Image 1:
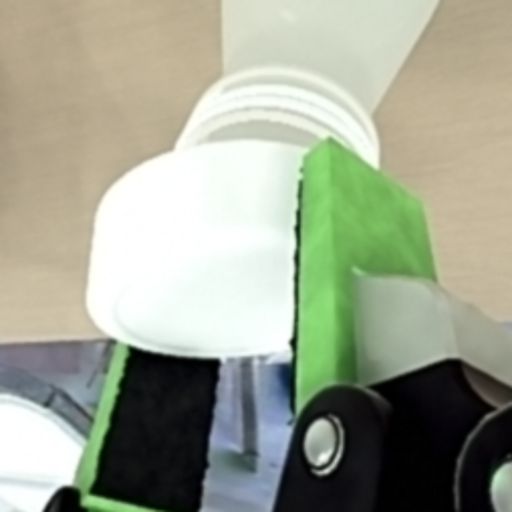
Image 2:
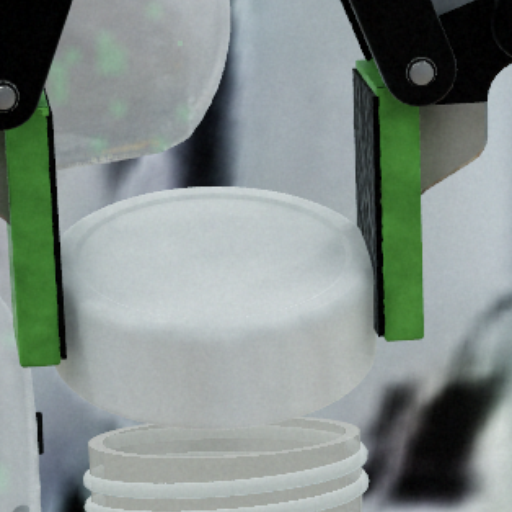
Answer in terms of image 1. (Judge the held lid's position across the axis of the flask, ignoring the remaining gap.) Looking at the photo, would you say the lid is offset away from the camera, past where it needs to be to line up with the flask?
No

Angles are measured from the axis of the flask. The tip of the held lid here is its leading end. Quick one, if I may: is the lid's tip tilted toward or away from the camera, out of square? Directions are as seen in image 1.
Toward

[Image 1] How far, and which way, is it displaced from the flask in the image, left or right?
4.7 mm left

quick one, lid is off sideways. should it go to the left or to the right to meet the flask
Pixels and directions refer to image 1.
to the right

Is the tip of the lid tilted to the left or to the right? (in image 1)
The tip is tilted to the left.
